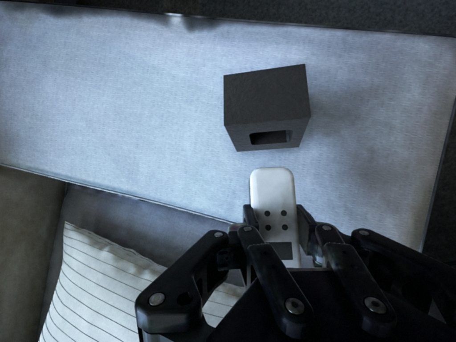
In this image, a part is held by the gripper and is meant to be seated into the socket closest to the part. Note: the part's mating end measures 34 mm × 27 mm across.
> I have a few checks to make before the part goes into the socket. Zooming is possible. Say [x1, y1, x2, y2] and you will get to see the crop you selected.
[170, 70, 350, 250]
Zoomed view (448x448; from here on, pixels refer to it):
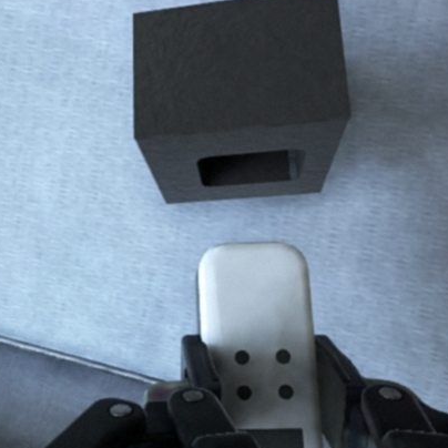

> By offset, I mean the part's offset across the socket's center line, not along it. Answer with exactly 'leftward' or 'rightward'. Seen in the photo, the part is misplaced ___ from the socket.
leftward

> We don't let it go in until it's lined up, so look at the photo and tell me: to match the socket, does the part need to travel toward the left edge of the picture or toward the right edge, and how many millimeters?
Toward the right edge, 2.9 mm

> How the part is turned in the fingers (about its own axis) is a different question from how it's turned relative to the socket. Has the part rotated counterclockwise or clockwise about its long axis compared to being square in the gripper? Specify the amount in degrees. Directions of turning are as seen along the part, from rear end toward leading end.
0°

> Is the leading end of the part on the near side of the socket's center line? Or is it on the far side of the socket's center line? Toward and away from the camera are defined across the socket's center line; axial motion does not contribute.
Far side

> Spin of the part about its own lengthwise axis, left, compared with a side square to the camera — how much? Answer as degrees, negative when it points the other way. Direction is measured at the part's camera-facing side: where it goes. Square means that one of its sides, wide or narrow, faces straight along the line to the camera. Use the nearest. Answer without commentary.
-11

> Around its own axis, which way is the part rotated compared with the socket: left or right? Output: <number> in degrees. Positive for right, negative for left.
10
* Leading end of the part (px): [246, 248]
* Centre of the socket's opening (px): [250, 169]
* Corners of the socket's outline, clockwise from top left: [195, 157], [307, 147], [299, 180], [202, 187]
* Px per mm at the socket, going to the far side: 1.1
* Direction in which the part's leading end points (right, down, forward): [-0.02, -0.98, 0.22]
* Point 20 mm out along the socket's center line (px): [253, 225]
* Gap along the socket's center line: 27.5 mm
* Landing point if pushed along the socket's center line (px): [241, 171]
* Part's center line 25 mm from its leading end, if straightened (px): [250, 324]
